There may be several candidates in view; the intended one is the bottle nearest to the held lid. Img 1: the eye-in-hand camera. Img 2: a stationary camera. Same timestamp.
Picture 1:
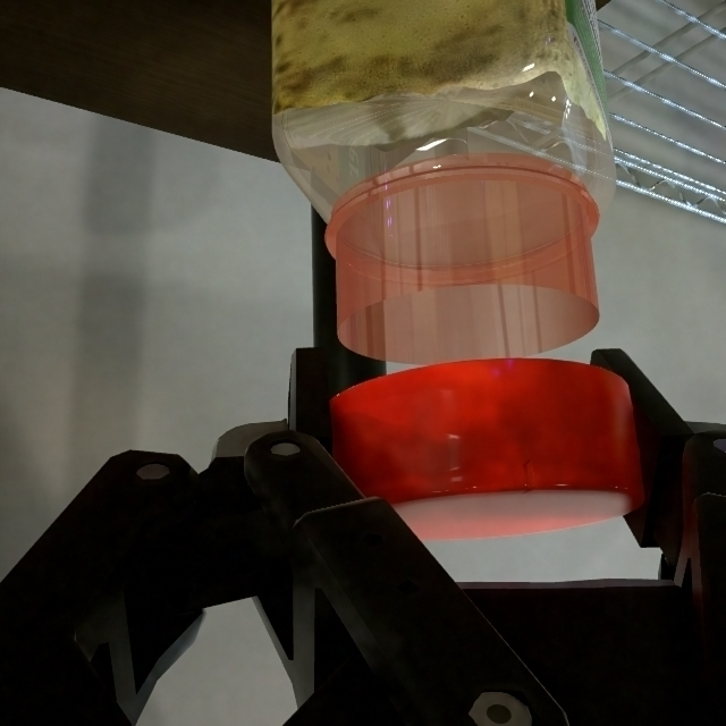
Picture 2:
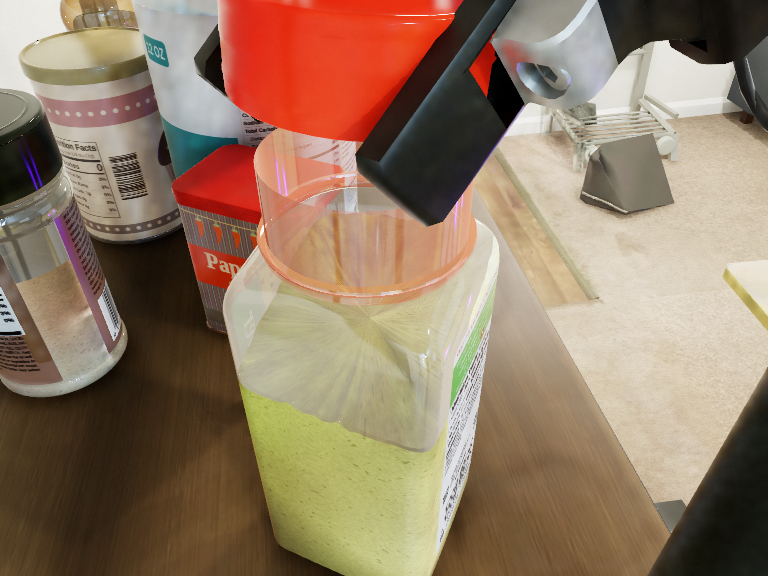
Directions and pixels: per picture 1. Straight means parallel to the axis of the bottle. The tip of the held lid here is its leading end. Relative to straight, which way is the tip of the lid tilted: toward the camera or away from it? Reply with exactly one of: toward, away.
away

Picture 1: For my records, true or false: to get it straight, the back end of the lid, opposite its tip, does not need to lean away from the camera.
False

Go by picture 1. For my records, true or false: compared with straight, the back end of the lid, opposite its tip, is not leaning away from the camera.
True

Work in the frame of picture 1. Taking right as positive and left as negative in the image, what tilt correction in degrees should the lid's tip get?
2°
